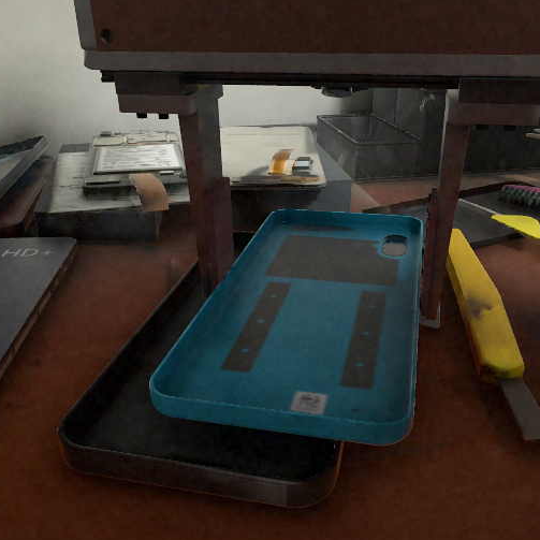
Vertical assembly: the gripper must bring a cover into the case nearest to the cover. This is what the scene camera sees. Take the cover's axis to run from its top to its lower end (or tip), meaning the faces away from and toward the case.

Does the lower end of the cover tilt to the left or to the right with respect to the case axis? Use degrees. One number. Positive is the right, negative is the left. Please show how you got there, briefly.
Lower end at (319, 299)
10 mm back along its center line: (319, 277)
If it were straight, that would be at (320, 277)
The difference has a component of 0.5 px to the left
At about 2.55 px/mm, that's 0.5 / 2.55 = 0.2 mm
Its top leans asin(0.2 / 10) = 1° that way, so its lower end points to the right
Answer: 1
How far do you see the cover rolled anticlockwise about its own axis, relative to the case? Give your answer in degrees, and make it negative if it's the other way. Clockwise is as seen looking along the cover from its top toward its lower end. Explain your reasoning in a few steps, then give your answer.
Across its lower end, its midline runs from (228, 291) to (416, 308)
Matched to the case, that would run from (228, 292) to (416, 308)
So it's rolled about 1° clockwise
Answer: -1
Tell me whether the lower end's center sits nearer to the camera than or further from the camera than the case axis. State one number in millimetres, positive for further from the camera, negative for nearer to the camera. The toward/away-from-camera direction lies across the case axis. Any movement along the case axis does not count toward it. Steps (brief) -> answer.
Lower end at (319, 299), case at (257, 313)
Gap along the axis ≈ 2.6 mm
Pushed straight in, it lands at (319, 305)
Its miss has a component of 8.4 px further from the camera
Scale that way ≈ 1.21 px/mm
Offset = 8.4 / 1.21 = 6.9 mm
Answer: 6.9
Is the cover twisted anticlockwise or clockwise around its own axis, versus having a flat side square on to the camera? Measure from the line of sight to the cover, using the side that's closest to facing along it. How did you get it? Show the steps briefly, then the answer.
Across its lower end, its midline runs from (228, 291) to (416, 308)
Square to the camera, that would run from (225, 298) to (415, 301)
So it's rolled about 9° clockwise
Answer: clockwise
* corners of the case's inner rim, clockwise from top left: (224, 230), (375, 242), (327, 484), (48, 440)
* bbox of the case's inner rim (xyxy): [48, 230, 375, 484]
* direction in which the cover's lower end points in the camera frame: [0.02, 0.91, 0.42]
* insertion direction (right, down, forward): [0.00, 0.91, 0.42]
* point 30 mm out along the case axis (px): (256, 242)
